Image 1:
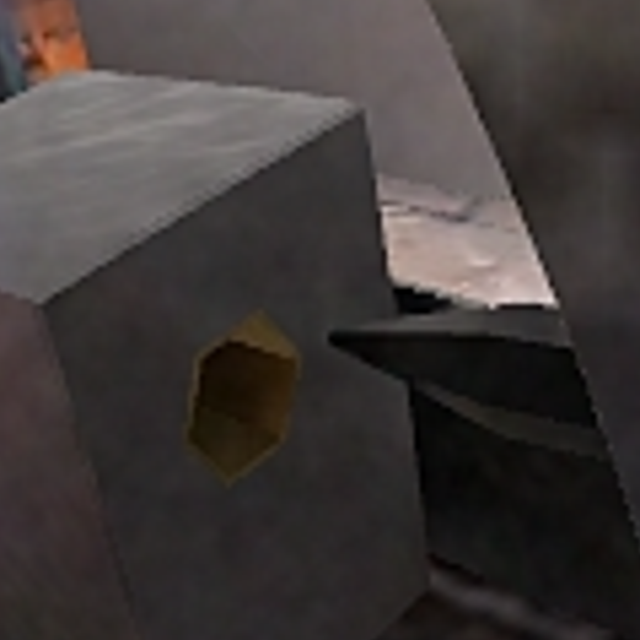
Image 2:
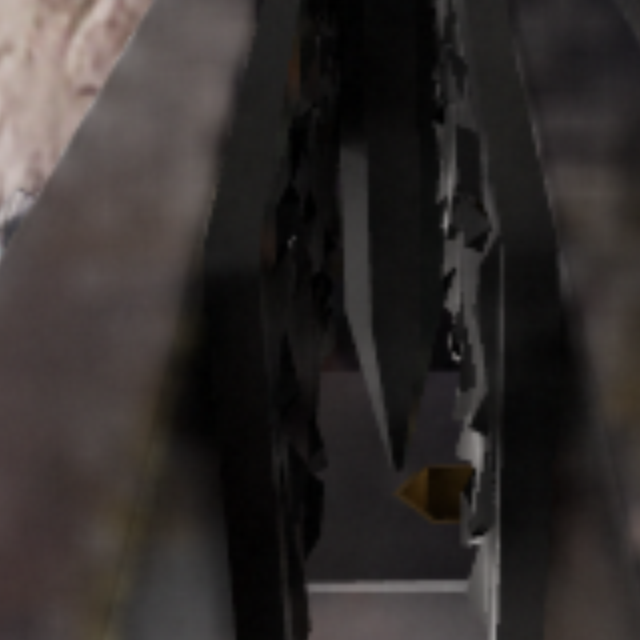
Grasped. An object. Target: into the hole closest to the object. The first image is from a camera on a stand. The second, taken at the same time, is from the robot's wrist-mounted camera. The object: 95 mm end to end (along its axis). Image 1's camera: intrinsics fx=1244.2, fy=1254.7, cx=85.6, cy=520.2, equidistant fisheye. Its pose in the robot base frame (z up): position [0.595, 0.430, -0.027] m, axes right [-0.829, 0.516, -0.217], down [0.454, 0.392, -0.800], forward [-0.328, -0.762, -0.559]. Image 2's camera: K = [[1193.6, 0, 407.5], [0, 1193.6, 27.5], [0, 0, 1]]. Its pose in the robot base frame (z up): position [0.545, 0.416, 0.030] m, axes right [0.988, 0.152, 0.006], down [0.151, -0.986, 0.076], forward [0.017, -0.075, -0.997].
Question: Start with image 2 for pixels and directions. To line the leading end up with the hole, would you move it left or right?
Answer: right

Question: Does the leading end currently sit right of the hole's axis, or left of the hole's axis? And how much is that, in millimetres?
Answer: left, 5.3 mm

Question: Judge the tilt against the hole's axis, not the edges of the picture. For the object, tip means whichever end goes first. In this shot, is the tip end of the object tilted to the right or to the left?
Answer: It's tilted to the right.

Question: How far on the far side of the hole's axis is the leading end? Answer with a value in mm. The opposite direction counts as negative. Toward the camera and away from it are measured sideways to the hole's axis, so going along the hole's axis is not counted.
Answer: -3.0

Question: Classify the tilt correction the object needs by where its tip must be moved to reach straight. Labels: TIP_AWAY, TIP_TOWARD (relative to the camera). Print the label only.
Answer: TIP_TOWARD
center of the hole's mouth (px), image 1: x=244, y=399
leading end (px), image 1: x=331, y=336
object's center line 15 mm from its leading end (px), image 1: x=530, y=372
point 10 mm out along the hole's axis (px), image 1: x=363, y=444
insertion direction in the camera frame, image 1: [-0.62, -0.33, 0.71]
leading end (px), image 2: x=398, y=468
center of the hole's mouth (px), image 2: x=461, y=492
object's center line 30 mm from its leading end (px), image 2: x=389, y=112
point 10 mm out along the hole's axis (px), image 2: x=463, y=376
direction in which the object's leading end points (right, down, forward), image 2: [0.02, 0.98, 0.18]
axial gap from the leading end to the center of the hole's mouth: 3.3 mm
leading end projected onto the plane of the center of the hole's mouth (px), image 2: x=397, y=507
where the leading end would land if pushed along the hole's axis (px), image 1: x=293, y=324

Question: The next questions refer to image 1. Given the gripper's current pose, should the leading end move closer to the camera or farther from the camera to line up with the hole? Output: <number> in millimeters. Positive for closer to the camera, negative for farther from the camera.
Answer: +2.4

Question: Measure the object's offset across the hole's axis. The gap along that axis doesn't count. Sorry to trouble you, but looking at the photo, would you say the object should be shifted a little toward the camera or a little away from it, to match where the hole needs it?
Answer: toward
